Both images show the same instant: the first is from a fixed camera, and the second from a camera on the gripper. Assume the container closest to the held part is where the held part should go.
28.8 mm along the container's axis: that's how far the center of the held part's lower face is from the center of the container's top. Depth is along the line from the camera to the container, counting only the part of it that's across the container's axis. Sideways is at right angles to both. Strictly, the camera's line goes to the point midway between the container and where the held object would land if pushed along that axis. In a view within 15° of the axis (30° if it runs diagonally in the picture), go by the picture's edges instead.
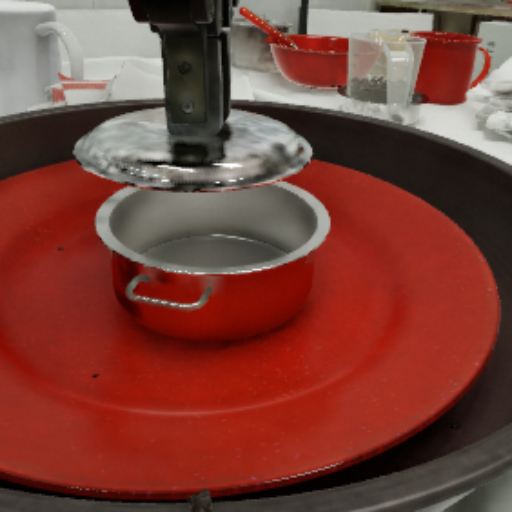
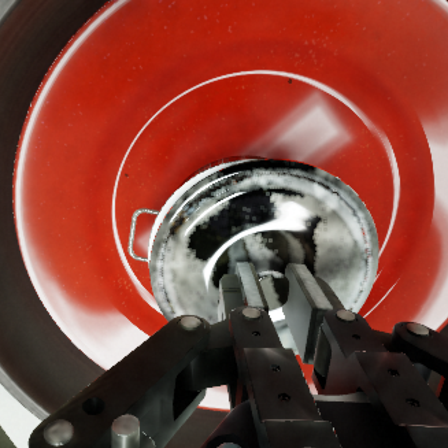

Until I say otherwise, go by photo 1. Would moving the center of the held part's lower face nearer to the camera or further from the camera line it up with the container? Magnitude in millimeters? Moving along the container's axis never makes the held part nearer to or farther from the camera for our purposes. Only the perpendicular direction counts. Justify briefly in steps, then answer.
Photo 1: leading end at [197, 147], container at [216, 212]
Photo 2: leading end at [262, 270], container at [247, 258]
Let g be the gap along the axis, d the offset away from photo 1's camera, and s the offset to the right in photo 1
s ≈ -8.1 mm
In photo 1 it looks 27.3 mm out along the axis: 0.9 g + 0.43 d + 0.01 s = 27.3
In photo 2 it looks 4.6 mm across the axis (right is positive): 0.99 d - 0.16 s = 4.6
Solving: g = 28.8 mm, d = 3.3 mm
Answer: nearer, 3.3 mm
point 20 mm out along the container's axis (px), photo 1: [216, 169]
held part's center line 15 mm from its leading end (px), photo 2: [268, 288]
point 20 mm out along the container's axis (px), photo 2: [253, 278]
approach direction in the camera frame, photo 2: [0.02, -0.43, 0.90]
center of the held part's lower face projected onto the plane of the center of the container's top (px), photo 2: [252, 243]
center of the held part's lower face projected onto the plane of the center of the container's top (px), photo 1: [197, 208]
